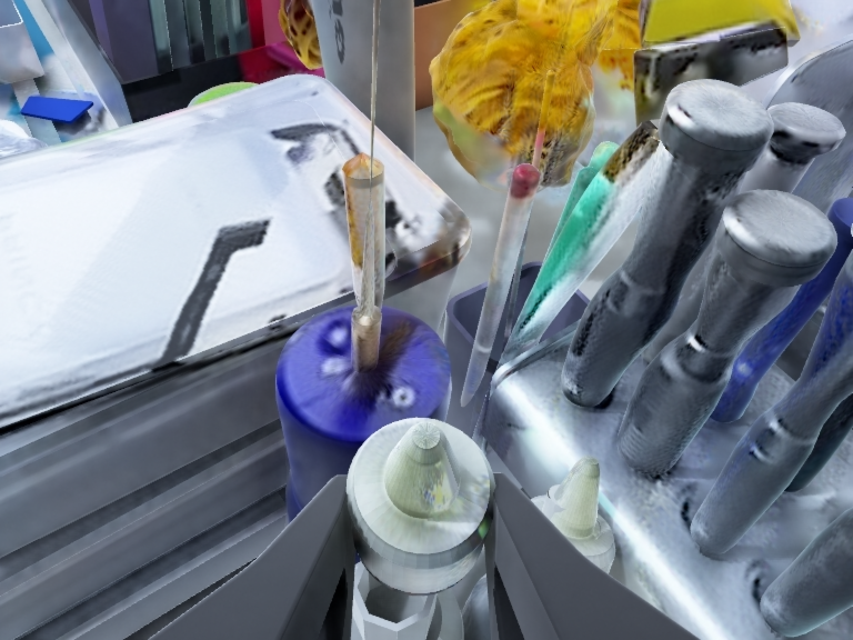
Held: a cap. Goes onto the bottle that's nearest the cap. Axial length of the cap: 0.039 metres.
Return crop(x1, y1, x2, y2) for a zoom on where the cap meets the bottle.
crop(190, 190, 640, 640)
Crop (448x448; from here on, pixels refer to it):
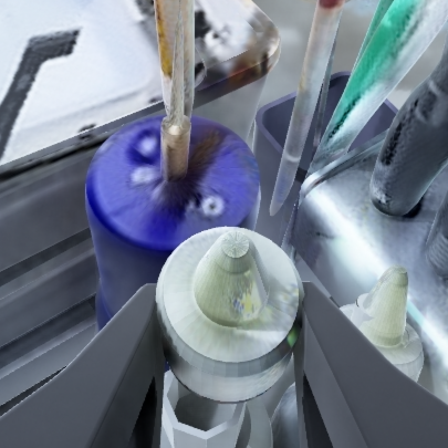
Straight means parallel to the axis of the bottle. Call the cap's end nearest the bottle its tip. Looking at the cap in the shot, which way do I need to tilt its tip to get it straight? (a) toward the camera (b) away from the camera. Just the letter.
a
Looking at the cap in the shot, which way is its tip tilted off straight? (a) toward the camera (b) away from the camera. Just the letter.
b
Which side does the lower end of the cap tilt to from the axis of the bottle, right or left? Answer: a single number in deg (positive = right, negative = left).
1
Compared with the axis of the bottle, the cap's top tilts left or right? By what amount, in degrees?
Left, 1°
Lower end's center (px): (226,335)
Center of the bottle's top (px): (203,393)
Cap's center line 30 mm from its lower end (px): (228,268)
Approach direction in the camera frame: [-0.04, 0.65, 0.76]
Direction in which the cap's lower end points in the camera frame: [-0.02, 0.55, 0.83]
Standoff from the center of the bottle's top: 30.4 mm
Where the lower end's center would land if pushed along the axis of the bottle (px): (221,397)
